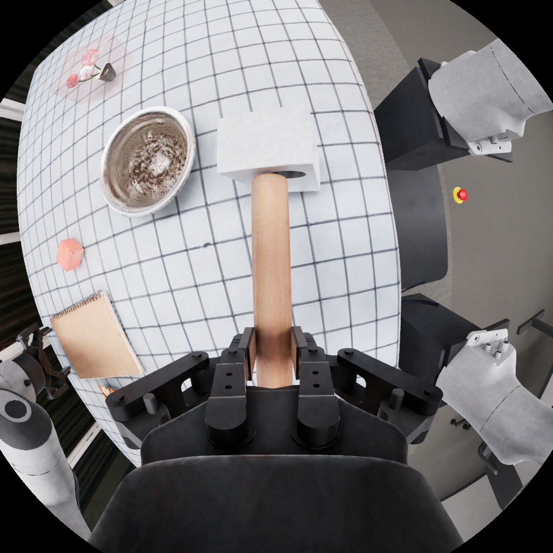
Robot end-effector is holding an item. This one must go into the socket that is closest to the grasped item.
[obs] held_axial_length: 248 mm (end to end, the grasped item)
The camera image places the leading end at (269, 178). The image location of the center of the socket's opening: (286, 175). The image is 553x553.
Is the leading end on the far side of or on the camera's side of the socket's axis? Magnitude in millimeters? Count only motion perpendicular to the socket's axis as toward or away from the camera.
Can't tell exactly from this view: somewhere between 15.0 mm to the camera's side and 0.0 mm. I'd look again from closer, or from another side.

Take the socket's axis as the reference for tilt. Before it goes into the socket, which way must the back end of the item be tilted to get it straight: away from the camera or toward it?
The back end must be tilted 12.9° away from the camera.

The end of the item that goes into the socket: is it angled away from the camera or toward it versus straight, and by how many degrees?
Away from the camera, 12.9°

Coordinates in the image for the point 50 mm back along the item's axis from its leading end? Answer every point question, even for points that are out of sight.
(270, 243)

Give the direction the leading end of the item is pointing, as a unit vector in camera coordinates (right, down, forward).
[-0.03, -1.00, -0.01]

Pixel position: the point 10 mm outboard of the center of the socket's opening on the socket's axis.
(286, 187)

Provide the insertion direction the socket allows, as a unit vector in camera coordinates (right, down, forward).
[-0.03, -0.97, -0.23]

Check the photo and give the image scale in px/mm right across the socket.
1.3

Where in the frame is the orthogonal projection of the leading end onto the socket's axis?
(286, 178)

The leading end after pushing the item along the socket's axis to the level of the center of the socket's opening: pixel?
(269, 174)
